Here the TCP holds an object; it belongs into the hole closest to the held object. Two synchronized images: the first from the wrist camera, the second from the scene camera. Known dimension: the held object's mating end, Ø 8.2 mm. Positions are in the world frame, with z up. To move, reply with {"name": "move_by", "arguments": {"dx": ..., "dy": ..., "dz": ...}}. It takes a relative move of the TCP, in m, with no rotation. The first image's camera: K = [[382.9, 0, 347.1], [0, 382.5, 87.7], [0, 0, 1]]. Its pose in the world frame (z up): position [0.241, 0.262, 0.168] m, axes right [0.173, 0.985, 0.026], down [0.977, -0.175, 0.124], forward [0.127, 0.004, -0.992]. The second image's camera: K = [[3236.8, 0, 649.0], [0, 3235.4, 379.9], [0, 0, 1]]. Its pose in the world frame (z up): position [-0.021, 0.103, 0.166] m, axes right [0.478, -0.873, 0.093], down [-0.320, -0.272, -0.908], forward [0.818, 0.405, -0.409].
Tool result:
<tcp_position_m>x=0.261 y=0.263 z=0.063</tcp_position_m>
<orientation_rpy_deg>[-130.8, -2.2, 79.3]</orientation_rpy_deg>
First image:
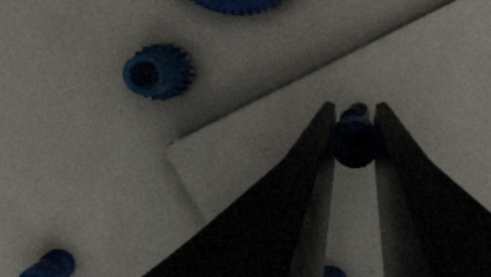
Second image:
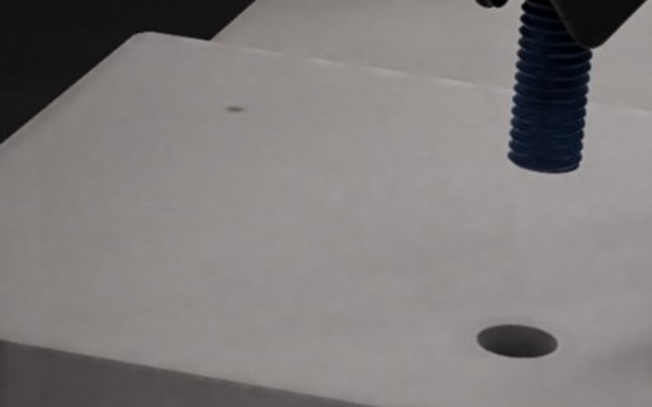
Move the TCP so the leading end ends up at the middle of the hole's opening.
{"name": "move_by", "arguments": {"dx": 0.003, "dy": 0.003, "dz": -0.023}}
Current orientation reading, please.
[-130.8, -2.2, 79.3]
